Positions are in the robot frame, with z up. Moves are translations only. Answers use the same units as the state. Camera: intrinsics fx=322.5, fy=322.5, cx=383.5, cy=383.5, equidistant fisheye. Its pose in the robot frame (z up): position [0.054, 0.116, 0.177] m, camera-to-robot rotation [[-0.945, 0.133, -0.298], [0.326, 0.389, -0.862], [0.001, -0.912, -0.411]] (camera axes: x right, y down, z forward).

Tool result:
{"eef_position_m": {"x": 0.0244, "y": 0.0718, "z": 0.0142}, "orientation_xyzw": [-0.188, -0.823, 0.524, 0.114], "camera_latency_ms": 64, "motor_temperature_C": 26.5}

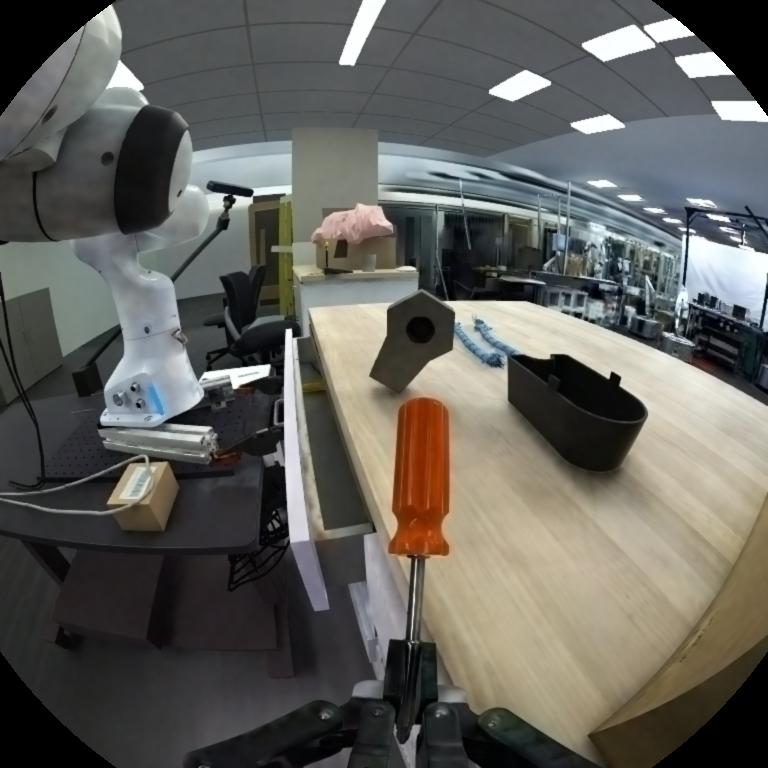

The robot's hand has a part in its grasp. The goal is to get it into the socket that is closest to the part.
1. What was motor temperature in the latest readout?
26.5 C
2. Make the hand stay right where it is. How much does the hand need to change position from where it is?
{"x": 0.0000, "y": 0.0000, "z": 0.0000}
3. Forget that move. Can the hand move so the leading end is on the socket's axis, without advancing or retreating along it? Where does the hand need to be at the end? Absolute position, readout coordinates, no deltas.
{"x": 0.0264, "y": 0.0708, "z": 0.0105}
